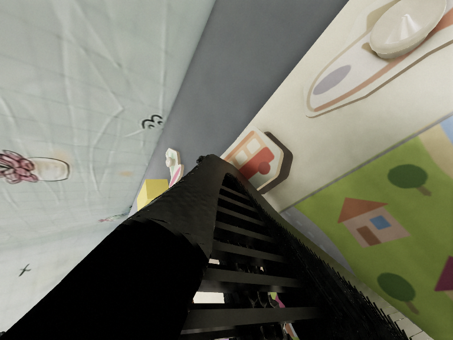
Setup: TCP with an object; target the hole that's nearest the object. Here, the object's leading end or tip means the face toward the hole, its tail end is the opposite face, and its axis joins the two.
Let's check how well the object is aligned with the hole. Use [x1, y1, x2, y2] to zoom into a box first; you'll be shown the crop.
[160, 90, 310, 240]
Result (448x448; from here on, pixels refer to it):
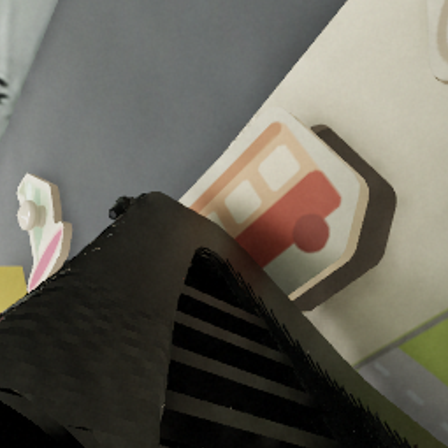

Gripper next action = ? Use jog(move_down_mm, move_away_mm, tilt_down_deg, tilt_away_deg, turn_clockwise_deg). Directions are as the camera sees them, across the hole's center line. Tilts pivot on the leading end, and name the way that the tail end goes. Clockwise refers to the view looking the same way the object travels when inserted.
jog(0.2, -0.5, 1, 8, 1)

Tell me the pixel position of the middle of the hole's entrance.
(248, 272)

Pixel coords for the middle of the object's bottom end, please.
(209, 271)

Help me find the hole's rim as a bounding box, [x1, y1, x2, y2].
[157, 123, 394, 379]

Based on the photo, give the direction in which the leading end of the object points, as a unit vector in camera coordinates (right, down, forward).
[0.64, 0.07, 0.76]

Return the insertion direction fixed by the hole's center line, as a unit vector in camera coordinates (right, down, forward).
[0.74, 0.05, 0.67]

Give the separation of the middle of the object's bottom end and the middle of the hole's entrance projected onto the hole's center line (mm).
10.5 mm

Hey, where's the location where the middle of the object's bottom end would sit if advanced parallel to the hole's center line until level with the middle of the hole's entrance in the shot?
(246, 271)

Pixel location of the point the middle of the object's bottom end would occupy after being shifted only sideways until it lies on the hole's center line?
(211, 272)
